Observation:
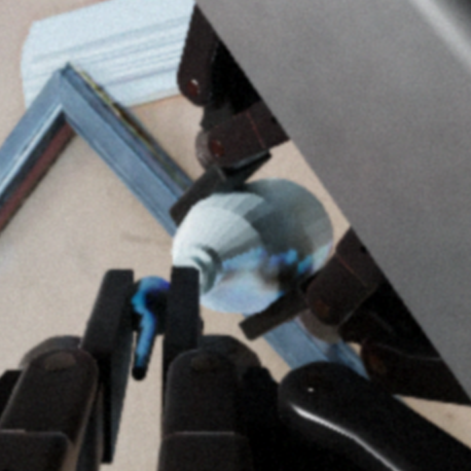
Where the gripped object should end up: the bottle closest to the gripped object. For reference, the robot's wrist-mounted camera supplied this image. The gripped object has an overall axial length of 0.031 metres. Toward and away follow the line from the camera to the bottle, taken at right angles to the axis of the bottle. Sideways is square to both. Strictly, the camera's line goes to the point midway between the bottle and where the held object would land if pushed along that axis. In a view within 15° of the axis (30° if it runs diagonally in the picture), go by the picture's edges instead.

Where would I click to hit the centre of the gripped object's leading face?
(152, 303)

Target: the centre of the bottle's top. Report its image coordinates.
(186, 275)

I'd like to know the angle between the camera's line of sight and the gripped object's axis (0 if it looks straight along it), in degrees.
23

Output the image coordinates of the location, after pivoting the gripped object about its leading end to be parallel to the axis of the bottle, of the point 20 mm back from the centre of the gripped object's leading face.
(105, 328)

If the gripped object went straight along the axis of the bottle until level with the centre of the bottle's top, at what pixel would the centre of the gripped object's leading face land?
(185, 284)

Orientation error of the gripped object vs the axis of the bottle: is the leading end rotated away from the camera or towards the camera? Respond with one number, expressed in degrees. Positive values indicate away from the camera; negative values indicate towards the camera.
18

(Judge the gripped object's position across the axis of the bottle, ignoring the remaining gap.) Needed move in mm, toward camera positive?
1.5 mm

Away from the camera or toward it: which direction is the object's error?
Away from the camera.

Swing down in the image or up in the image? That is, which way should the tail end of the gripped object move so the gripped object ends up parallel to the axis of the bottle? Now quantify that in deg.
18° up

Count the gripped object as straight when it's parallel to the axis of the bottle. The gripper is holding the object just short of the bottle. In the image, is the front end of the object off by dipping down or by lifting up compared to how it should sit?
up

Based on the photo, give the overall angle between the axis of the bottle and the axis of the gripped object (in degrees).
25
